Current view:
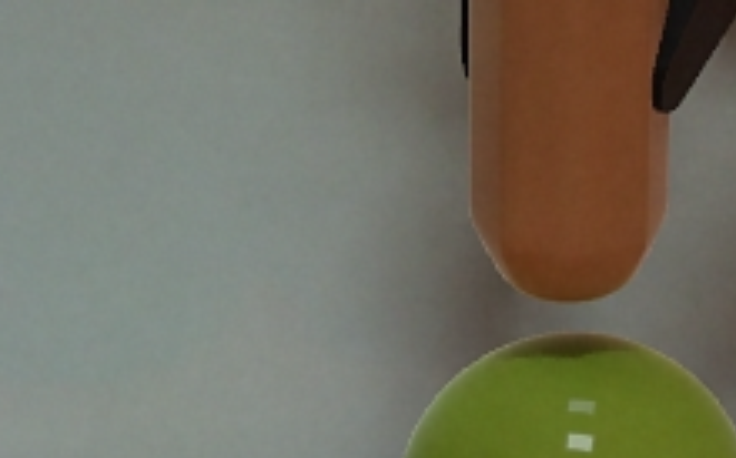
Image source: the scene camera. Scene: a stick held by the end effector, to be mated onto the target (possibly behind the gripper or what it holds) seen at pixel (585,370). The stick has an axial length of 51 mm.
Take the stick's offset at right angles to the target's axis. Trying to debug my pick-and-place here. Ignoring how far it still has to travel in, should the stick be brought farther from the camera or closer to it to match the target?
Closer
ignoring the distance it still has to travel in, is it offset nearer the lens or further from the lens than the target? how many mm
further from the lens, 10.0 mm
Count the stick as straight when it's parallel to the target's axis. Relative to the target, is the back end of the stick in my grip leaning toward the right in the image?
No
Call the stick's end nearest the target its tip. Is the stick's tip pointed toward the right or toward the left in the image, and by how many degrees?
Toward the right, 2.9°
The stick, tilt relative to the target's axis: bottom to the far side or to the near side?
Near side
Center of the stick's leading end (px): (568, 270)
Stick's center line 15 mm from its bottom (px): (569, 134)
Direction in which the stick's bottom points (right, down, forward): [0.01, 0.82, 0.57]
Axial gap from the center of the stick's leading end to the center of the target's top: 4.0 mm
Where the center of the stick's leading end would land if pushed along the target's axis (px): (565, 304)
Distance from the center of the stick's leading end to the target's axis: 10.3 mm
